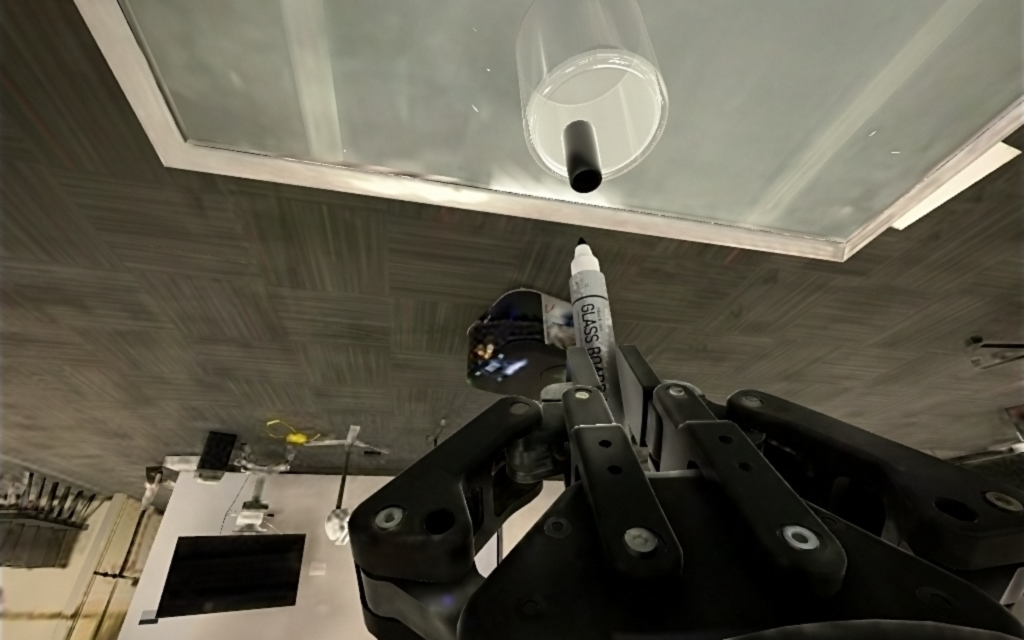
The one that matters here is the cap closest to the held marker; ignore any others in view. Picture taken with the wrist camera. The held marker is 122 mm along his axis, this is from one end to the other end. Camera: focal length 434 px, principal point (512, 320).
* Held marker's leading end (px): (581, 237)
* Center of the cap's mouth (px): (586, 181)
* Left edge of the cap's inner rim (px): (572, 184)
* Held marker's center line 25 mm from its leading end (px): (587, 281)
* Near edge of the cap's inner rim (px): (584, 170)
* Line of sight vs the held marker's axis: 51°
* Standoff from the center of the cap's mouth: 30.1 mm
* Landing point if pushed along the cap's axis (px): (574, 194)
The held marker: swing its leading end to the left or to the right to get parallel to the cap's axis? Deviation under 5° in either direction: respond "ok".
ok
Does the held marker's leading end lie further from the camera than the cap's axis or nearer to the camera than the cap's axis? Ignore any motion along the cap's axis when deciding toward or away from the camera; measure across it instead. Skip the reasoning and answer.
Further
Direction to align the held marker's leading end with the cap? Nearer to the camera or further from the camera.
Nearer
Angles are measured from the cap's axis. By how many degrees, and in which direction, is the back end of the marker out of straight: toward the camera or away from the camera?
3°, away from the camera
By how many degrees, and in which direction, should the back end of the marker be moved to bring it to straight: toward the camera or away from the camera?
3°, toward the camera
